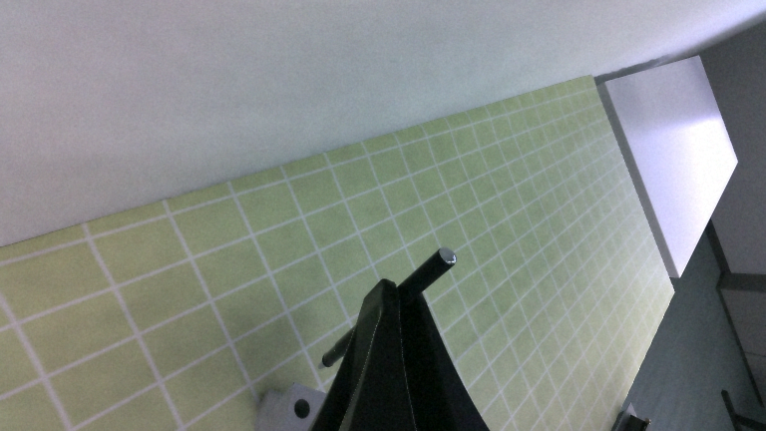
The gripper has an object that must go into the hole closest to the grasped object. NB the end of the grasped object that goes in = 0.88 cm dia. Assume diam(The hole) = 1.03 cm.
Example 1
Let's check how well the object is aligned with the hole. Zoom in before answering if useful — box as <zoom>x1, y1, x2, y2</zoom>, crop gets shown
<zoom>250, 281, 400, 431</zoom>
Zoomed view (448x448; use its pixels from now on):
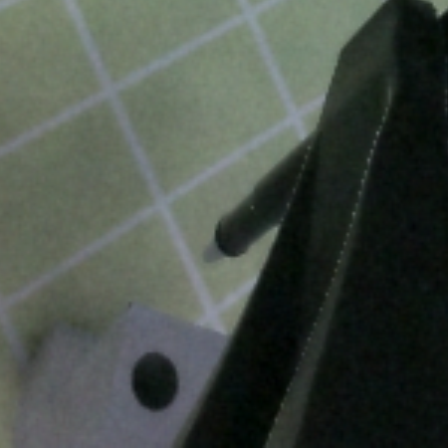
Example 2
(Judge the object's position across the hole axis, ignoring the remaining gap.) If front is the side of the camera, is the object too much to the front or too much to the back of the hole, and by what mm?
Too much to the back, 11 mm.
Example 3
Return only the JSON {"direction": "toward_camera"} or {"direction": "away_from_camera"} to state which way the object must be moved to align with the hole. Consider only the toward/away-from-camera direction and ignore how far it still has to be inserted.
{"direction": "toward_camera"}
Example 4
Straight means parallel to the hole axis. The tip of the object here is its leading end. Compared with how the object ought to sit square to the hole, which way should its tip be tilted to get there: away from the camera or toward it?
Toward it
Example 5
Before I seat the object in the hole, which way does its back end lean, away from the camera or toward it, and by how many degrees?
Toward the camera, by 24 degrees.
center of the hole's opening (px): (155,380)
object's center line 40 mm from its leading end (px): (280,193)
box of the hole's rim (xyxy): [133, 354, 176, 408]
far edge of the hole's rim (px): (169,362)
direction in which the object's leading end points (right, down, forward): [-0.51, 0.68, 0.53]
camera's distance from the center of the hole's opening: 19.7 cm
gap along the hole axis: 20 mm
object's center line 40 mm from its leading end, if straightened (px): (307,129)
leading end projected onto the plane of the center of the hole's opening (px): (162,315)
